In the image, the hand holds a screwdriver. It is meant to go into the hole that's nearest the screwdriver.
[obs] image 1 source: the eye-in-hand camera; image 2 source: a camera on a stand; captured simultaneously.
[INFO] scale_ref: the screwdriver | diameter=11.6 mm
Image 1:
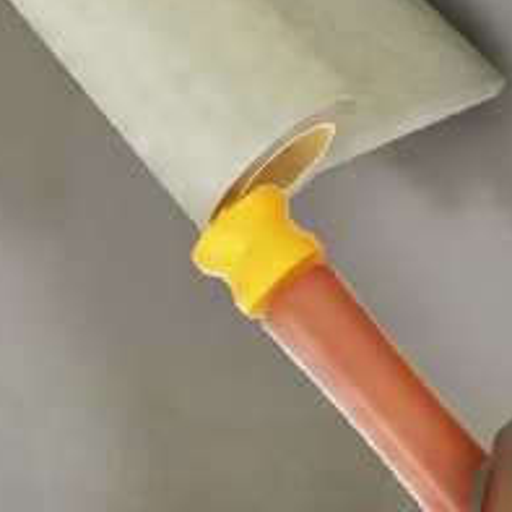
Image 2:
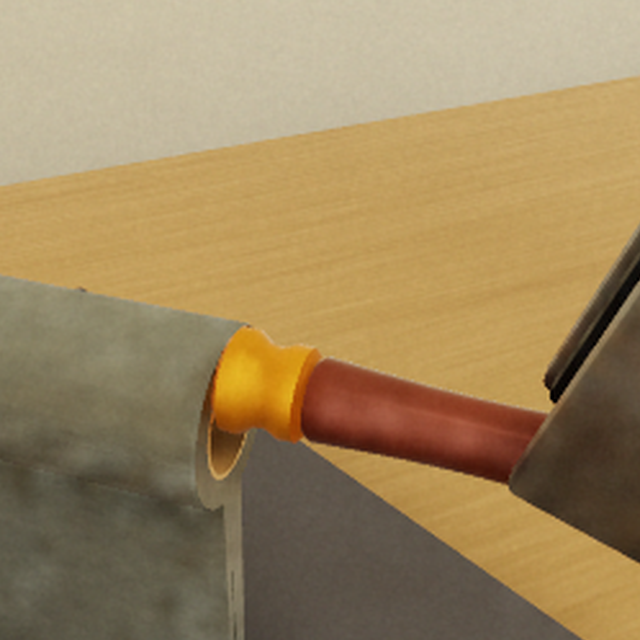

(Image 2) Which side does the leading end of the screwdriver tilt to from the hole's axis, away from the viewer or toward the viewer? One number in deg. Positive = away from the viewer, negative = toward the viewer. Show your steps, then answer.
If it were straight, the screwdriver would be seen about 72° from end-on
It's seen about 72° from end-on
Its rear end leans 72 - 72 = 0°
Answer: 0
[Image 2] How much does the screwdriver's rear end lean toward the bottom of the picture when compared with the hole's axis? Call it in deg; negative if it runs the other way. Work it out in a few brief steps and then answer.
Leading end at [229, 377]
30 mm back along its center line: [501, 442]
If it were straight, that would be at [502, 435]
The difference has a component of 7.9 px toward the bottom of the picture
At about 9.83 px/mm, that's 7.9 / 9.83 = 0.8 mm
Its rear end leans asin(0.8 / 30) = 2° that way, so its leading end points toward the top of the picture
Answer: 2
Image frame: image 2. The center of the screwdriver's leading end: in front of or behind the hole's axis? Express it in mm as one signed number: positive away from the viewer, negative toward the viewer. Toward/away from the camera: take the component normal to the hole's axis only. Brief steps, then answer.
Image 2: leading end at [229, 377], hole at [232, 418]
Image 1: leading end at [231, 218], hole at [284, 170]
Let g be the gap along the axis, d the offset away from image 2's camera, and s the offset downward in image 2
s ≈ -4.4 mm
In image 2 it looks -1.2 mm out along the axis: 0.95 g + 0.31 d + 0.01 s = -1.2
In image 1 it looks -7.5 mm across the axis (right is positive): 0.99 d - 0.11 s = -7.5
Solving: g = 1.4 mm, d = -8.1 mm
Answer: -8.1
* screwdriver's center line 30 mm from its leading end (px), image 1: [432, 453]
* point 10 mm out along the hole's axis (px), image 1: [345, 239]
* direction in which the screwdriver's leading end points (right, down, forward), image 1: [-0.63, -0.68, 0.37]
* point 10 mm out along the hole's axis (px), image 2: [313, 436]
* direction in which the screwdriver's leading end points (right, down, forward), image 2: [-0.93, -0.23, 0.27]
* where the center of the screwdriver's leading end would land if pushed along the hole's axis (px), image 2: [218, 375]
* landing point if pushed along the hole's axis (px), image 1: [222, 208]
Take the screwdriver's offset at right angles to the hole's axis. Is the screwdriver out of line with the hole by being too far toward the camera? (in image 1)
Yes
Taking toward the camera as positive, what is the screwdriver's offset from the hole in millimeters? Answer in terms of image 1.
5.1 mm
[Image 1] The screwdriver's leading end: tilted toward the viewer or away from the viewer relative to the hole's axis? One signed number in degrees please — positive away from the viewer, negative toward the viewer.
-2
